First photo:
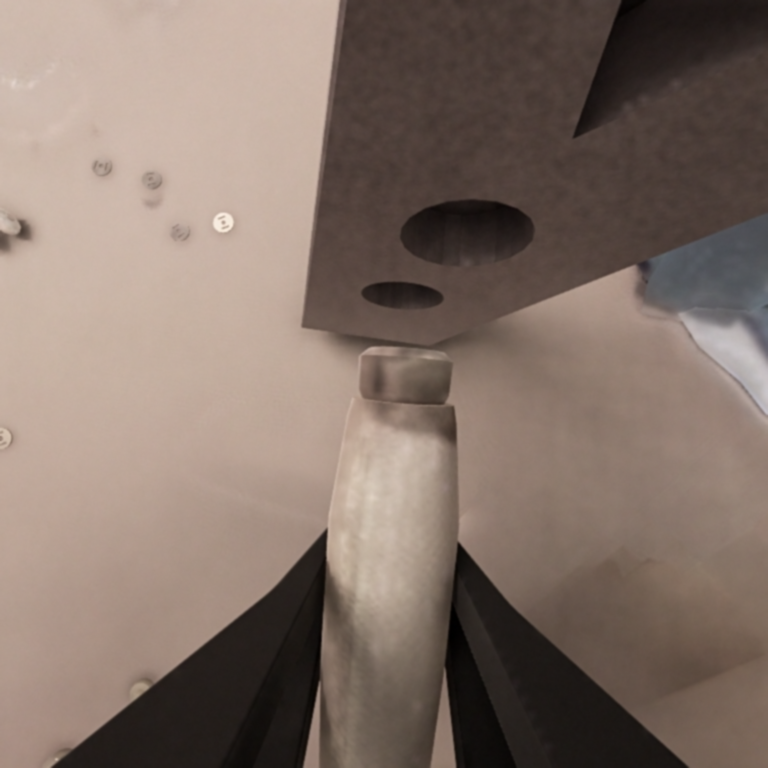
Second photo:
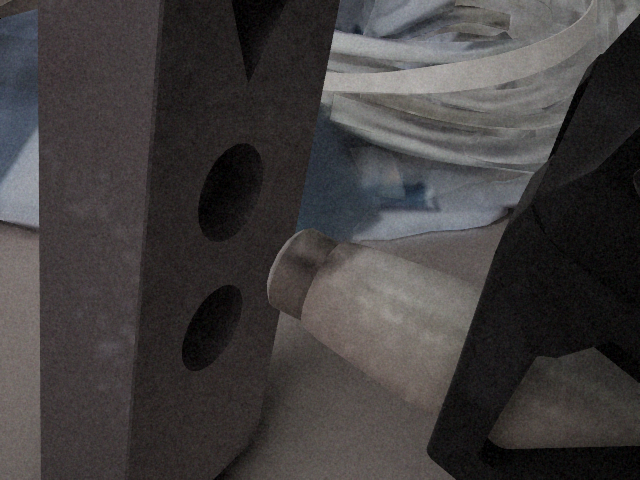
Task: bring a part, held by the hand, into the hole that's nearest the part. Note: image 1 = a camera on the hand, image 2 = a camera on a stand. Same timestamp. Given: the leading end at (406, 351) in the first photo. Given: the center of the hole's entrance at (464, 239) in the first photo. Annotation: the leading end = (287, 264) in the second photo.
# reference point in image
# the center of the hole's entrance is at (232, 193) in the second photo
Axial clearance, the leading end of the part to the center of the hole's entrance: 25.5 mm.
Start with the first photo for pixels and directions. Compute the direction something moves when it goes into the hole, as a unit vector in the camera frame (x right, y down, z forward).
[0.09, -0.99, 0.07]

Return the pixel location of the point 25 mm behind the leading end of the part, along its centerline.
(398, 454)

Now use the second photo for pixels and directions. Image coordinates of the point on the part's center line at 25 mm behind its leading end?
(372, 308)

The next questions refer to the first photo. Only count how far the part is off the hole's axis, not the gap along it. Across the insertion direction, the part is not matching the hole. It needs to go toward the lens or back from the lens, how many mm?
Toward the lens, 5.3 mm.

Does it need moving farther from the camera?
No.

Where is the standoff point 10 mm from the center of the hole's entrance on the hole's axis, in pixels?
(461, 282)

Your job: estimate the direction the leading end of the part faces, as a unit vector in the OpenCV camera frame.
[0.08, -1.00, -0.02]

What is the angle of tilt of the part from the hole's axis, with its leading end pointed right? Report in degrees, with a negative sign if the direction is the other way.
0

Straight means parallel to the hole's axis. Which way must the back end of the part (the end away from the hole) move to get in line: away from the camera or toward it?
Toward it

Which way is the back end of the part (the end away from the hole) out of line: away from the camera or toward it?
Away from the camera

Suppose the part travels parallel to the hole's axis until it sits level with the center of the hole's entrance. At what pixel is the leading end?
(415, 249)

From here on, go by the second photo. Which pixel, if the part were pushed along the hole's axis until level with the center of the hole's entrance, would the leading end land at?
(209, 230)

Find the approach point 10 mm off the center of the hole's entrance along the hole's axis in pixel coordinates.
(261, 205)

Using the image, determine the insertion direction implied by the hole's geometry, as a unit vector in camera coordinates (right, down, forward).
[-0.86, -0.35, 0.38]

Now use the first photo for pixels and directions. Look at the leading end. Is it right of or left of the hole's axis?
Left

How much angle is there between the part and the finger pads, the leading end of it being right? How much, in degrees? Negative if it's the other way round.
1
